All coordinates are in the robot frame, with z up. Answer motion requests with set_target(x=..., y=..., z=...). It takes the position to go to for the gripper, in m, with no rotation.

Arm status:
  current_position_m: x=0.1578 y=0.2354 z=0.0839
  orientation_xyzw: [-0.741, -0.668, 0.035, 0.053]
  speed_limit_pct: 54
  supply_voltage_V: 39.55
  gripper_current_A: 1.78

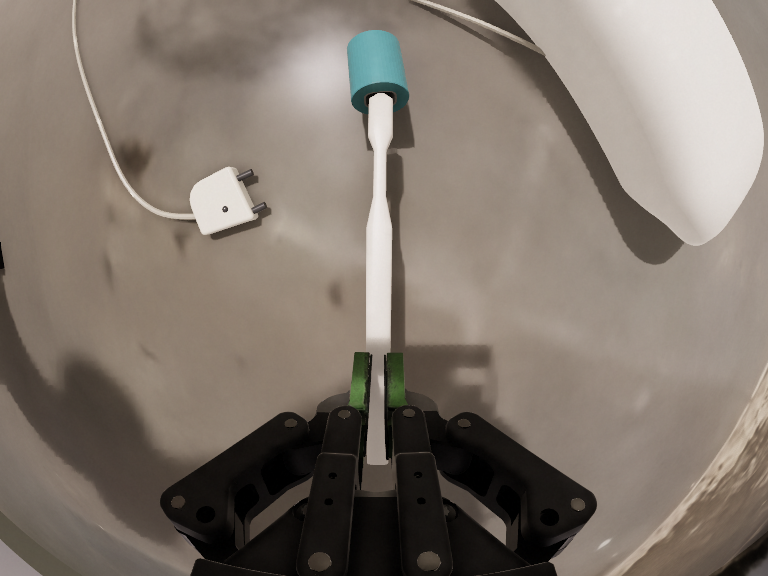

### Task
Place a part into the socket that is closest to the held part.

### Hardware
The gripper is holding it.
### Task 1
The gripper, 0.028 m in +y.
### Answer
set_target(x=0.1578, y=0.2634, z=0.0839)
